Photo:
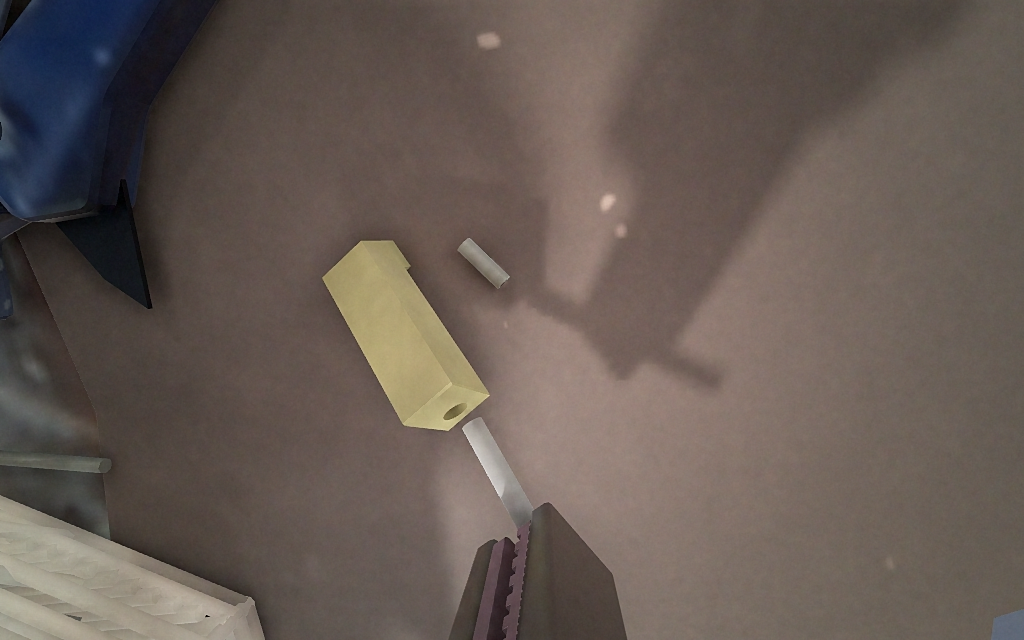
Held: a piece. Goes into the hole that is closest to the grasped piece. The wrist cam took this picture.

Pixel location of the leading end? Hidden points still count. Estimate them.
(471, 423)
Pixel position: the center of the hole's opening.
(455, 411)
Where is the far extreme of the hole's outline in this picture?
(458, 415)
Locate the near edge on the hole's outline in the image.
(452, 407)
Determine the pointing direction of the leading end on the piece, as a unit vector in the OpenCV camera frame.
[-0.51, -0.78, 0.36]
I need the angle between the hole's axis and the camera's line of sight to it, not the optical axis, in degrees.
69
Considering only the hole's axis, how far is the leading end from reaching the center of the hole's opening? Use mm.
2.5 mm
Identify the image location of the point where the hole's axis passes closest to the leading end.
(461, 421)
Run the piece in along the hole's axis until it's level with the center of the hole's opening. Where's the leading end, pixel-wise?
(466, 413)
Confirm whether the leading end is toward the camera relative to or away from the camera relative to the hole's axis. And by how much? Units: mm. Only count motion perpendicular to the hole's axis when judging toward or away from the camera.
4.6 mm away
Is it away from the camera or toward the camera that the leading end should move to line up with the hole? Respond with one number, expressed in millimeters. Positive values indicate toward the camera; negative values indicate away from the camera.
4.6
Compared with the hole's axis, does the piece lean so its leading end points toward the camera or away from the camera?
Toward
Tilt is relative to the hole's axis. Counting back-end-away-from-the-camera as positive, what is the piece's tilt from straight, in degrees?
6 degrees
